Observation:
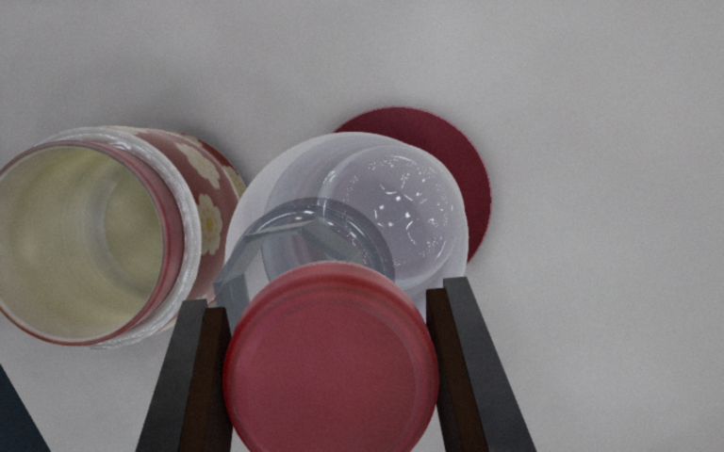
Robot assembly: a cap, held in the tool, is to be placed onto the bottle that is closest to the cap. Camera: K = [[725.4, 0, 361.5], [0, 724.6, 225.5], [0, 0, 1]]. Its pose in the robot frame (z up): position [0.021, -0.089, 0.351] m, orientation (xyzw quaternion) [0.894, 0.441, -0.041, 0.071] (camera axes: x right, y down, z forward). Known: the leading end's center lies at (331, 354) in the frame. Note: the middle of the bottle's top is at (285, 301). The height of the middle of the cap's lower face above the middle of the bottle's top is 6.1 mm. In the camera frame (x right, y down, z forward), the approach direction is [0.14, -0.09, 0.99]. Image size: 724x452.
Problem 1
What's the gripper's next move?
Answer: Tilt the cap's tail end 10 degrees left, pivoting on its leading end. Move the cap 9 mm left and 8 mm toward the top of the picture. Then guide it straight on.
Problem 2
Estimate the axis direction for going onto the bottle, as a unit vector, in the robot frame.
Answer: [0.00, 0.00, -1.00]
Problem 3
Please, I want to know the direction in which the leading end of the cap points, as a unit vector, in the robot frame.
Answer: [-0.10, -0.14, -0.99]
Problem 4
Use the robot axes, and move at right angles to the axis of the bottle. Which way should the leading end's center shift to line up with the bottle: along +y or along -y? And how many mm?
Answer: -y, 3 mm
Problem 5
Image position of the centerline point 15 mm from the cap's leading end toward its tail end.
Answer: (331, 381)
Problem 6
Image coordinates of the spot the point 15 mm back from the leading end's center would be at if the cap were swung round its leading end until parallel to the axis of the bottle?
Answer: (313, 381)
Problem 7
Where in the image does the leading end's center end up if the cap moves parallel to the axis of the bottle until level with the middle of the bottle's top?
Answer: (337, 345)
